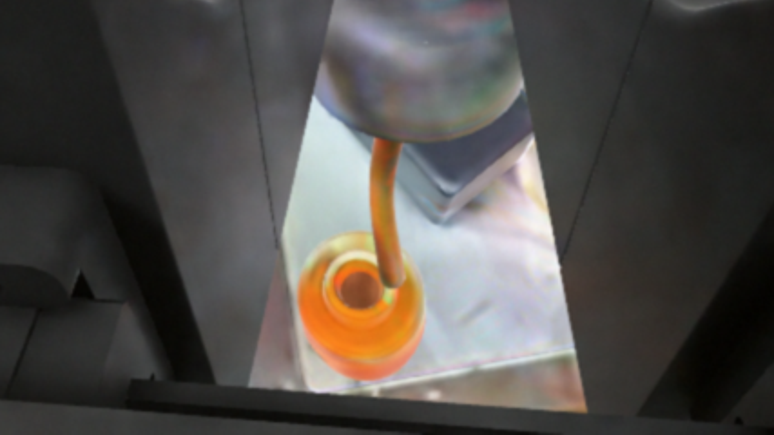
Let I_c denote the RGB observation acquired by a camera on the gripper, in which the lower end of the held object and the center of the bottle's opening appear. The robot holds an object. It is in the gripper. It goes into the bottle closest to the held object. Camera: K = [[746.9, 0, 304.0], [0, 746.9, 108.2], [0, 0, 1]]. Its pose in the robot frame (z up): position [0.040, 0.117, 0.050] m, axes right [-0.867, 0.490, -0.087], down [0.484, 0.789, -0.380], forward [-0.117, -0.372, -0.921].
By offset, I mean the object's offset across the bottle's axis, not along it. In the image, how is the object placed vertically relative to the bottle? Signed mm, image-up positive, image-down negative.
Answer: -3 mm
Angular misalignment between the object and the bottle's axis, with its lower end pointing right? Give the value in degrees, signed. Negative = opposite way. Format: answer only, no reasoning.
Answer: -1
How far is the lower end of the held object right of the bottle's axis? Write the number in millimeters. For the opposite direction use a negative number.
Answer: 9
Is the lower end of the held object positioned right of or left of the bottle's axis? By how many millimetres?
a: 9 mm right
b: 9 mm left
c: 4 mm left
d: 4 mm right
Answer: a
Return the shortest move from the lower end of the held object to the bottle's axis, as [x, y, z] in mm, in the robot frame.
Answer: [6.4, -7.0, 0.0]
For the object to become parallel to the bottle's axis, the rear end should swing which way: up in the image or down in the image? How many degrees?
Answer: down, 16°
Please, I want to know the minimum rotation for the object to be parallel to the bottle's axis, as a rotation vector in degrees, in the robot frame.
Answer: [-13, 8, 0]
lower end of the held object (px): (392, 278)
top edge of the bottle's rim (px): (358, 258)
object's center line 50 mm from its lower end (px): (397, 174)
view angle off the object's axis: 25°
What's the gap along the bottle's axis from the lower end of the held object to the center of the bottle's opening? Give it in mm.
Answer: Unclear from nearly end-on: probably 21 to 45 mm. A look from the side would settle it.
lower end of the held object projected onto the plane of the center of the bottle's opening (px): (390, 293)
